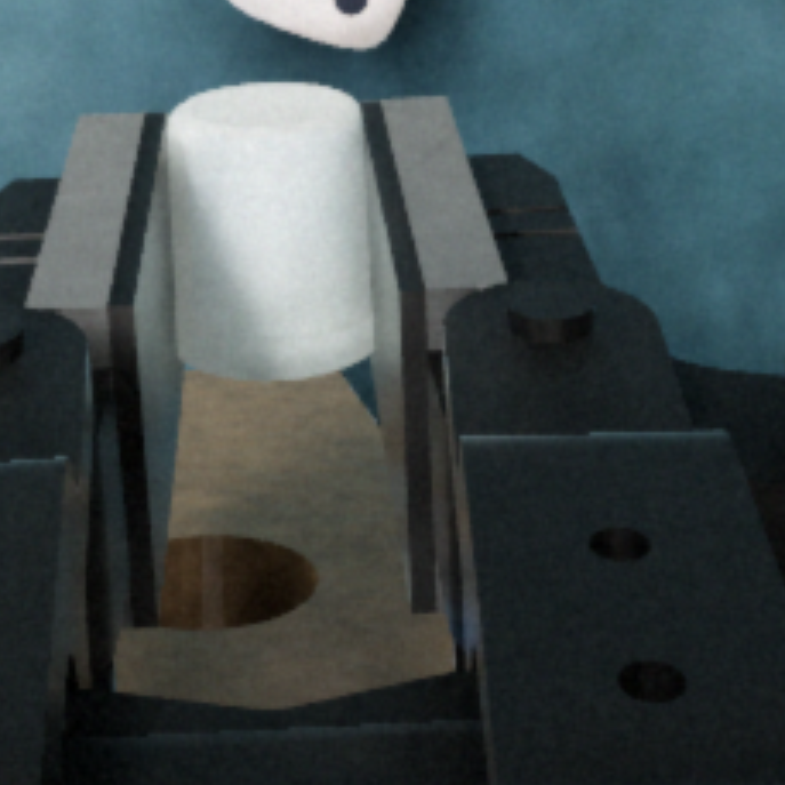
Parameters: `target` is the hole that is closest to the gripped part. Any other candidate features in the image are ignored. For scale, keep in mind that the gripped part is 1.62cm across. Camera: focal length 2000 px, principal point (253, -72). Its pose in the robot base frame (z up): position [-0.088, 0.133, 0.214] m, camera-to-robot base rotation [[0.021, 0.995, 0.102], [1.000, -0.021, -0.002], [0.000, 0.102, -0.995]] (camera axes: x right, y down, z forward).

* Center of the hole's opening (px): (207, 580)
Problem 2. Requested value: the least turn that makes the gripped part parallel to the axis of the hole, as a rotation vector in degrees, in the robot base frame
[0, -5, -2]
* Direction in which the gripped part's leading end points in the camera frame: [0.05, 0.98, 0.18]
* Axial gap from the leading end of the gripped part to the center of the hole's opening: 22 mm
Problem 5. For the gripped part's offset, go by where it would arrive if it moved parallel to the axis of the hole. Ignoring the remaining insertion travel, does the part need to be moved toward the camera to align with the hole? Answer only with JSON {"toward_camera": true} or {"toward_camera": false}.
{"toward_camera": false}
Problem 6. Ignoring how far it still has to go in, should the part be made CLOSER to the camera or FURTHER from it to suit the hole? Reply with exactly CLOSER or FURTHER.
FURTHER
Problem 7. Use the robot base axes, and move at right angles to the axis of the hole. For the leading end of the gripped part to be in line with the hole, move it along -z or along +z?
-z
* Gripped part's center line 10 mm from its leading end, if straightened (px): (274, 212)
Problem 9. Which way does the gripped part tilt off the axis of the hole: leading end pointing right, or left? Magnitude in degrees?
Right, 1.7°
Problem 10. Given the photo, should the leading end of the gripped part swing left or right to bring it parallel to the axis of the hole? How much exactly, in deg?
Left, 1.7°
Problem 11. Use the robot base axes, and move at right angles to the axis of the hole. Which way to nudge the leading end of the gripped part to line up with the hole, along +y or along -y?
-y
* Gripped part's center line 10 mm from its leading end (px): (270, 215)
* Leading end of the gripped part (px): (276, 339)
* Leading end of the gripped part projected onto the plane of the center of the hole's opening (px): (282, 616)
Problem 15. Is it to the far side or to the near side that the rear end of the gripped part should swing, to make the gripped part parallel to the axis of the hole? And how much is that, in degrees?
Far side, 4.6°
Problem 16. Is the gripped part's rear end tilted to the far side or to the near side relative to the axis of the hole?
Near side
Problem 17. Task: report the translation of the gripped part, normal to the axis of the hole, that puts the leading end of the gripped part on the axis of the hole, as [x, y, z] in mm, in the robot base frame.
[0.0, -6.0, -7.0]
